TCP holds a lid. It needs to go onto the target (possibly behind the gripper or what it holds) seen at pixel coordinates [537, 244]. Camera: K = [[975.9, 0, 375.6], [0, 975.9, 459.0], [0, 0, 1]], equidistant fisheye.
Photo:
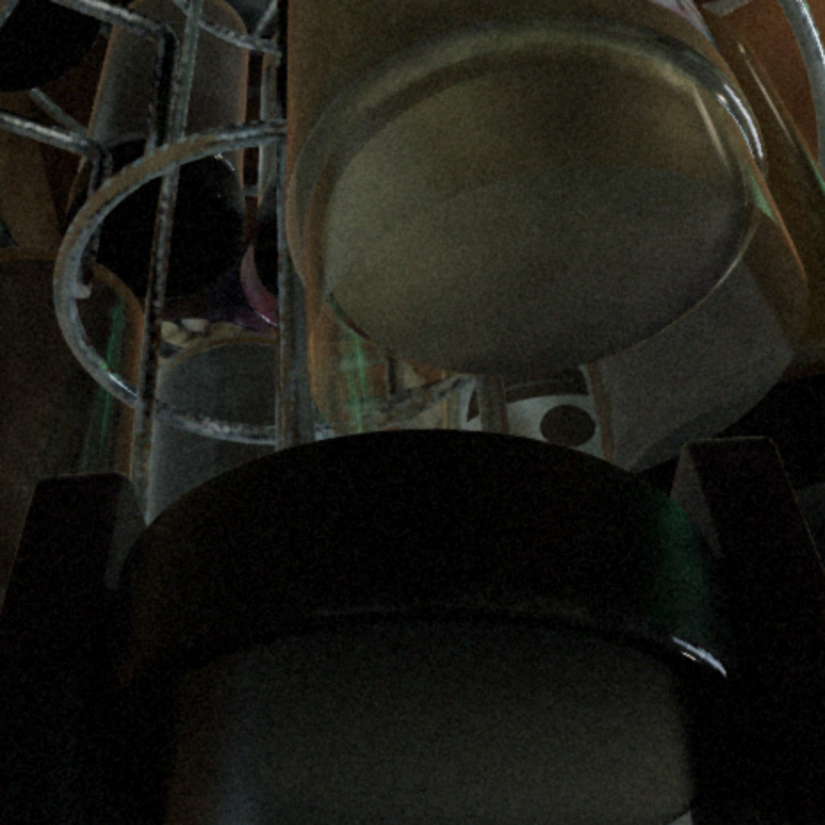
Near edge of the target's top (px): [522, 67]
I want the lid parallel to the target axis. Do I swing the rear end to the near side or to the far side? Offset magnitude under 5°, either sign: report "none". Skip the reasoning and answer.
Far side
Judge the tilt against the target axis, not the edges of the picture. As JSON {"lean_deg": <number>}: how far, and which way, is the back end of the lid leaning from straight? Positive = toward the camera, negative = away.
{"lean_deg": 10}
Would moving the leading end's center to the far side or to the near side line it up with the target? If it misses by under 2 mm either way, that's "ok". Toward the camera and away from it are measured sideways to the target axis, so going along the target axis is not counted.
Near side
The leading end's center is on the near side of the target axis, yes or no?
No
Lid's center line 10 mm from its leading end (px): [422, 757]
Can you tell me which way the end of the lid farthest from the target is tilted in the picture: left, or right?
Left
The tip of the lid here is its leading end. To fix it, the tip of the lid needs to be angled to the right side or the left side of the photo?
It needs to be angled to the left side.
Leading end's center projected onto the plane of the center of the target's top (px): [389, 317]
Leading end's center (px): [418, 636]
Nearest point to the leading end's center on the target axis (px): [609, 572]
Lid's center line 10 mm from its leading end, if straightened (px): [430, 765]
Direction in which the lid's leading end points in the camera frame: [0.00, -0.74, 0.67]
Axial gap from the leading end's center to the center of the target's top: 31 mm
